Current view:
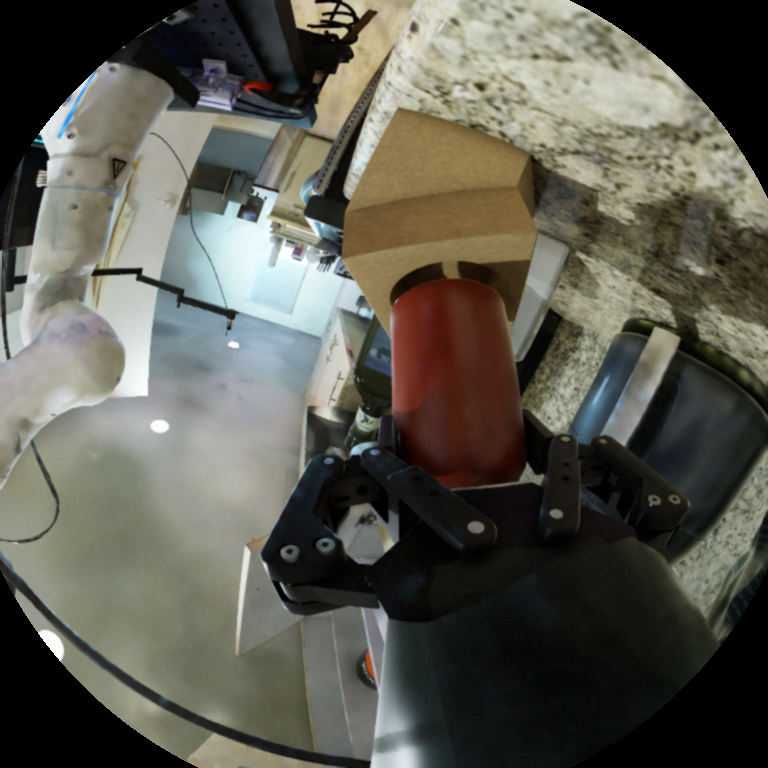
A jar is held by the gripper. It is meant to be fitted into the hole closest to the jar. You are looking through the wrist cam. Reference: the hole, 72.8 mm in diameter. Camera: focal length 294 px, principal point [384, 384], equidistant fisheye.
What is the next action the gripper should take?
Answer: Move the jar 1.7 mm right and 4.4 mm towards the camera. Then guide it straight in.
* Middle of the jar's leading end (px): [446, 309]
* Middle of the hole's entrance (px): [448, 297]
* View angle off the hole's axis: 58°
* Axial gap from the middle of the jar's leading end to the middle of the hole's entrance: 5.7 mm
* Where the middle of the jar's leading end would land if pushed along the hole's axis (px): [445, 301]
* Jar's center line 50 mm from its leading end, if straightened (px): [455, 385]
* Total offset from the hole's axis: 4.8 mm
